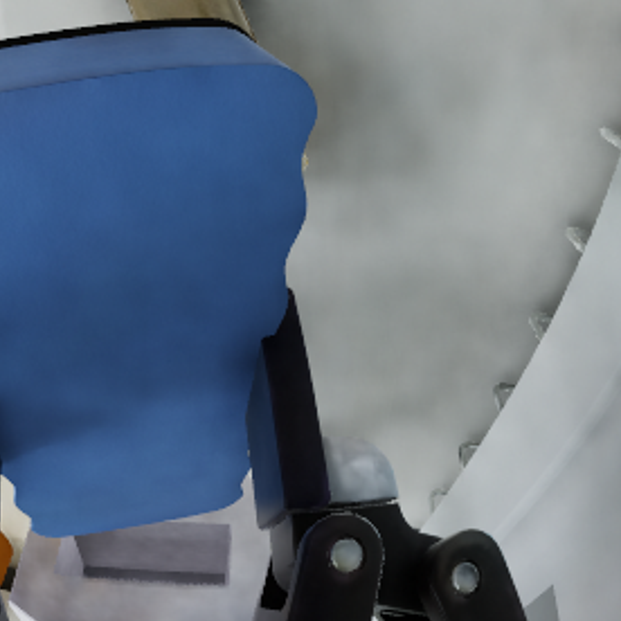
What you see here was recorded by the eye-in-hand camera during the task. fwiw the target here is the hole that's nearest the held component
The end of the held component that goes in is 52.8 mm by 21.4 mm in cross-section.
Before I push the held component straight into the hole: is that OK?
No. Tilt the held component's tail end 9° away from the viewer, pivoting on its leading end. Twist it 16° clockwise, as seen from its tail end. Then slide it straight in.
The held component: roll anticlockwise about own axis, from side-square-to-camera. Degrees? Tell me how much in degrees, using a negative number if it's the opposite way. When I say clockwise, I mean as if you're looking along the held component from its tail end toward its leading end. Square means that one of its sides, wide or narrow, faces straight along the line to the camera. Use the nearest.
3
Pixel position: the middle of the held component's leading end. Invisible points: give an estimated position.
(134, 489)
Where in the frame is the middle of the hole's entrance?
(144, 550)
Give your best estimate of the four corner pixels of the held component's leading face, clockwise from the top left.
(44, 468), (210, 439), (230, 508), (50, 540)
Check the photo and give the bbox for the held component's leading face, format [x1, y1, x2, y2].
[44, 439, 230, 540]
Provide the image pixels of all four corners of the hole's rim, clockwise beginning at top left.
(66, 515), (231, 523), (230, 586), (52, 574)
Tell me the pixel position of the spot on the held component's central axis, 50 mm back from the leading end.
(119, 363)
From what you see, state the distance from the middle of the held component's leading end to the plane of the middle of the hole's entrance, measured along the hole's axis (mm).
33.0 mm
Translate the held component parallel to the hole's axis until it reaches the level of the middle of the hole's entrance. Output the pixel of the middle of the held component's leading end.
(143, 550)
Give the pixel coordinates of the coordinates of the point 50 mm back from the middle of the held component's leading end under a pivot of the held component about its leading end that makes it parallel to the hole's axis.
(112, 336)
